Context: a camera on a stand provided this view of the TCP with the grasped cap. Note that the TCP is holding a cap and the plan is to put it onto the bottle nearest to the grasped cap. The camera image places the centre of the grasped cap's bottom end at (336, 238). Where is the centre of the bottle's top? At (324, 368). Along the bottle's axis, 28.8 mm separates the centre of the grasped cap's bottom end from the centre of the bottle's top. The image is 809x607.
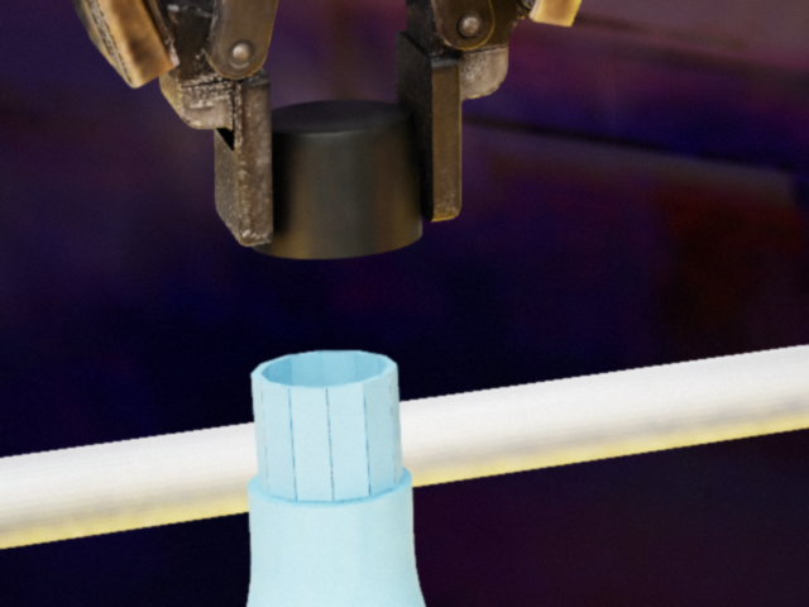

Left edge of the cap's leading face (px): (250, 244)
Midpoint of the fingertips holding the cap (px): (340, 221)
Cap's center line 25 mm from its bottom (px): (328, 125)
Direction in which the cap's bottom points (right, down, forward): [0.06, 0.97, 0.25]
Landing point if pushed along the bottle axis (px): (344, 366)
